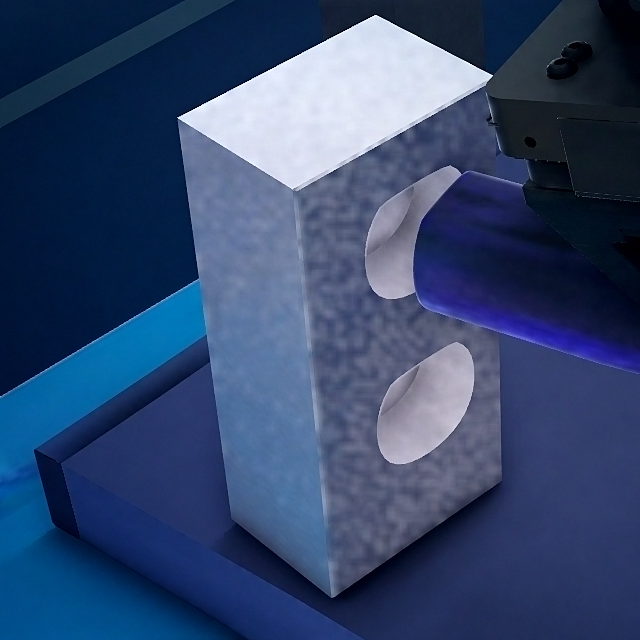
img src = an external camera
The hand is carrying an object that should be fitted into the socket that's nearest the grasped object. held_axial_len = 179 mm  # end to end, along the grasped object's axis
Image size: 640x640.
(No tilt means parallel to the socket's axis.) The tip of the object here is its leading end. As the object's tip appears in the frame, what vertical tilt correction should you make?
Tip tilted up
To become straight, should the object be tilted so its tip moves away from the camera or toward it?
It should be tilted so its tip moves away from the camera.
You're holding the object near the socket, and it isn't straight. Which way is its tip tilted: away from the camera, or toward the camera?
toward
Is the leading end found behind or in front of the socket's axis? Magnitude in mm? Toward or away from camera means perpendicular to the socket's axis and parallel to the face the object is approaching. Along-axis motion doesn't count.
2 mm behind
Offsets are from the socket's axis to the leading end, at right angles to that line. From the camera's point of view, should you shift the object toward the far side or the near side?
The near side
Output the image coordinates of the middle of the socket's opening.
(418, 232)
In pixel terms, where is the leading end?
(445, 239)
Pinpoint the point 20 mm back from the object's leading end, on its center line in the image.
(521, 261)
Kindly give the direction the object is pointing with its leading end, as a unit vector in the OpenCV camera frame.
[-0.85, -0.27, 0.46]
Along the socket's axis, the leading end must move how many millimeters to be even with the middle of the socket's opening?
6 mm
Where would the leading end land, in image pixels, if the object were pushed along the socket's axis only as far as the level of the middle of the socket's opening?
(427, 228)
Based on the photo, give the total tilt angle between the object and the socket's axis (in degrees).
17
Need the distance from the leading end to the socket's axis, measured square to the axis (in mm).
3
